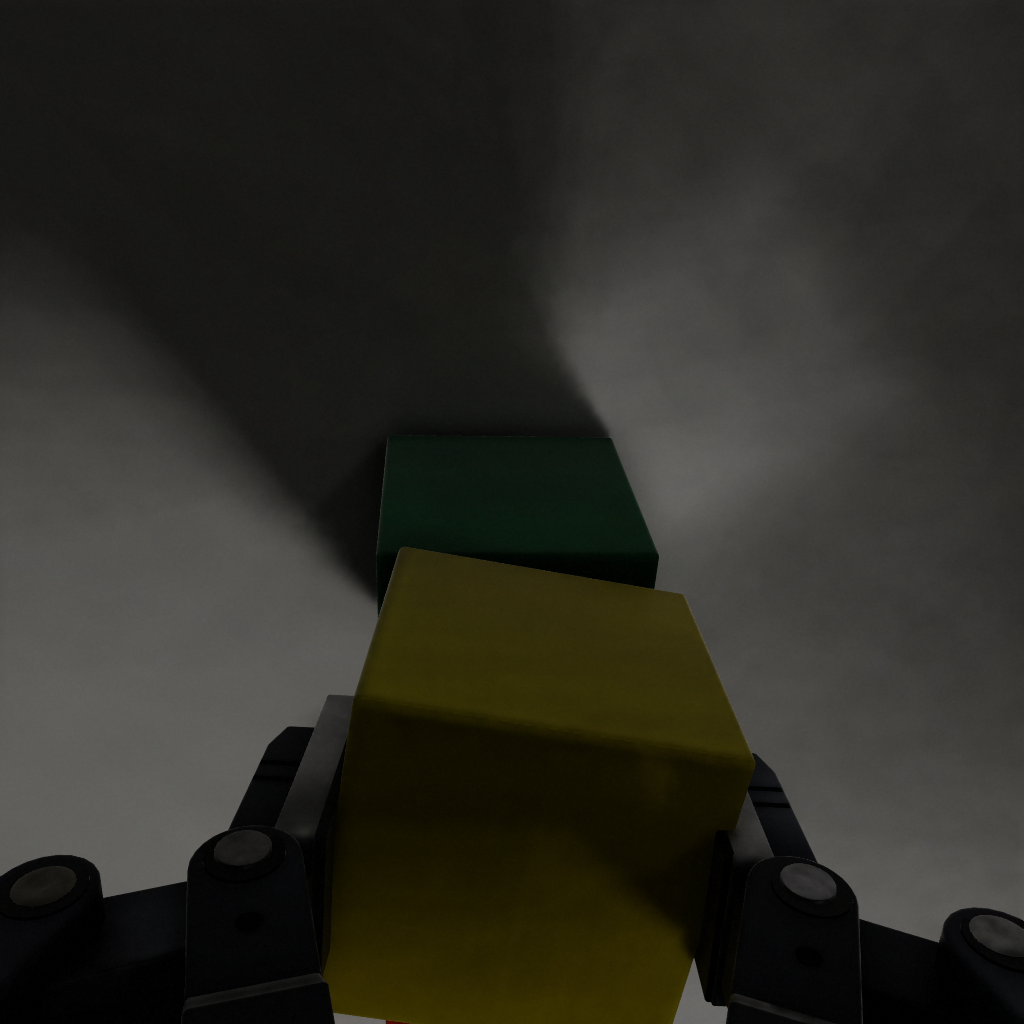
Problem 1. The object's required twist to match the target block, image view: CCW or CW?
CCW
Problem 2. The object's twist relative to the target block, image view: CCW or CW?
CW
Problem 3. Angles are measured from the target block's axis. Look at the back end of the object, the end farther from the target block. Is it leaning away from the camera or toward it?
Toward it
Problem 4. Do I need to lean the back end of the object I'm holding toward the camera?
No.
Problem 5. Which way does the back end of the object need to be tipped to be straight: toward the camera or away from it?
The back end needs to be tipped away from the camera.
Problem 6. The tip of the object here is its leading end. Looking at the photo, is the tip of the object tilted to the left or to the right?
To the right.
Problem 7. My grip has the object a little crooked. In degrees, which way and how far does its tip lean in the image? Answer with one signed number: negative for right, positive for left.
-3°
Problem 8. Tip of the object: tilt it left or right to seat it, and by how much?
Left by 3°
